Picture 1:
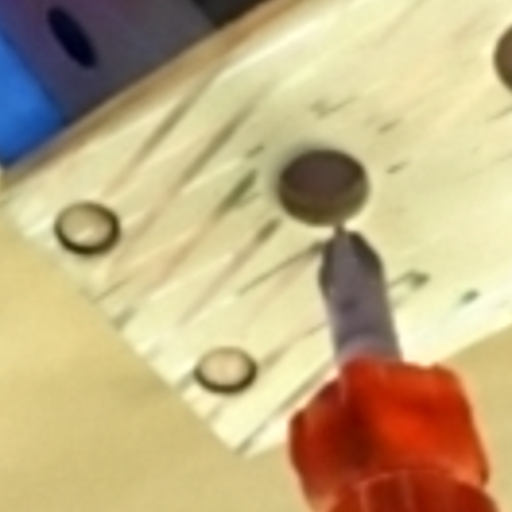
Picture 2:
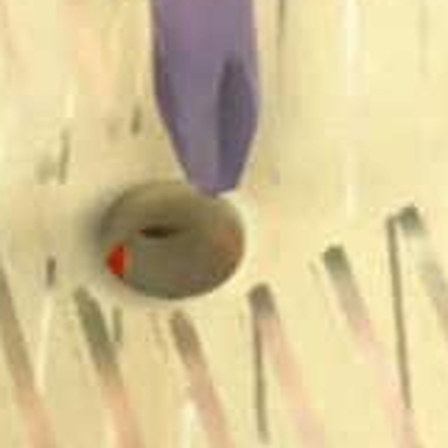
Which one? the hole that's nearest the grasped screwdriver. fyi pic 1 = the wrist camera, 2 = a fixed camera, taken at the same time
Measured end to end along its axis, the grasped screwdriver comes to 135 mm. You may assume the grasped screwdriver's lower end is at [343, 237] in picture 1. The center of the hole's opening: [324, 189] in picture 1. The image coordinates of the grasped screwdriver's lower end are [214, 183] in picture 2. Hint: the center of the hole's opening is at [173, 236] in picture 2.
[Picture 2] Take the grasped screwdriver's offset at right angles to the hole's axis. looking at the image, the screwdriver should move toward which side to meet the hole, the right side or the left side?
the left side

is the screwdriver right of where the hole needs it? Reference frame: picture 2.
yes

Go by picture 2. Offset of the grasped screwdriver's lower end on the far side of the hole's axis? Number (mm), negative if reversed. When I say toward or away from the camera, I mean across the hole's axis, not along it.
0.5

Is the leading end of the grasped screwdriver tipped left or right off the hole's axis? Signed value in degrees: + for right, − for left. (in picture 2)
6

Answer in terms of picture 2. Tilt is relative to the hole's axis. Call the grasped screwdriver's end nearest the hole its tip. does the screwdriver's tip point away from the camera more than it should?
no

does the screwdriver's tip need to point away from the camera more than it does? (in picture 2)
yes
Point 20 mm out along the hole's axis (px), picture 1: [333, 261]
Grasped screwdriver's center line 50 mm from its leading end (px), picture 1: [379, 412]
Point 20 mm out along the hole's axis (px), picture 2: [180, 121]
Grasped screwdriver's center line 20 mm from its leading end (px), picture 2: [204, 44]
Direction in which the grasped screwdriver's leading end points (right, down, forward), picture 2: [0.10, 0.65, 0.75]
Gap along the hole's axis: 9.4 mm
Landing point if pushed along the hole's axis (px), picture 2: [209, 235]
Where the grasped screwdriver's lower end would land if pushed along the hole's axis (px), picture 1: [338, 204]
